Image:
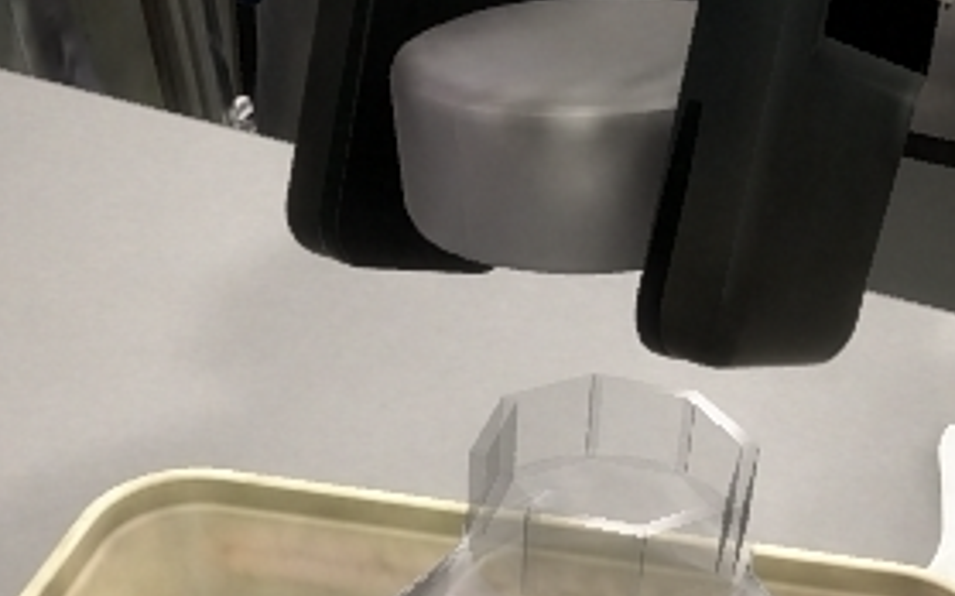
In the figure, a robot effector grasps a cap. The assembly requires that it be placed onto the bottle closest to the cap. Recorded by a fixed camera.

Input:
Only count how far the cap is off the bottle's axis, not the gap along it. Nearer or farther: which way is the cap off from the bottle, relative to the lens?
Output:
Farther

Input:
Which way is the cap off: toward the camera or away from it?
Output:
Away from the camera, 4 mm.

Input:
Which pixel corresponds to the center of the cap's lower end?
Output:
(598, 198)

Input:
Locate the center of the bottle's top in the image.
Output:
(617, 448)

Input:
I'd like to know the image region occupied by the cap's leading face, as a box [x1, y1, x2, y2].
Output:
[406, 131, 790, 281]

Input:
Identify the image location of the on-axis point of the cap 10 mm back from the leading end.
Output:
(592, 72)

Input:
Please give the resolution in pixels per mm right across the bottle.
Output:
12.1

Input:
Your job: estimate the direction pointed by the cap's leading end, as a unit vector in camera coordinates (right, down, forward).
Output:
[0.03, 0.86, 0.52]

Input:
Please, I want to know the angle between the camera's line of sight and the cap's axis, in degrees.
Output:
68°

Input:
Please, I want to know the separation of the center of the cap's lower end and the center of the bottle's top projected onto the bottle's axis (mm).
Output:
20 mm

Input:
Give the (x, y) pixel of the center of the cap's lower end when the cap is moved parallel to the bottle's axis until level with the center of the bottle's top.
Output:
(581, 420)

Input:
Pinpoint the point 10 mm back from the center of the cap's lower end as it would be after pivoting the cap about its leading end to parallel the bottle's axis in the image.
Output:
(607, 73)
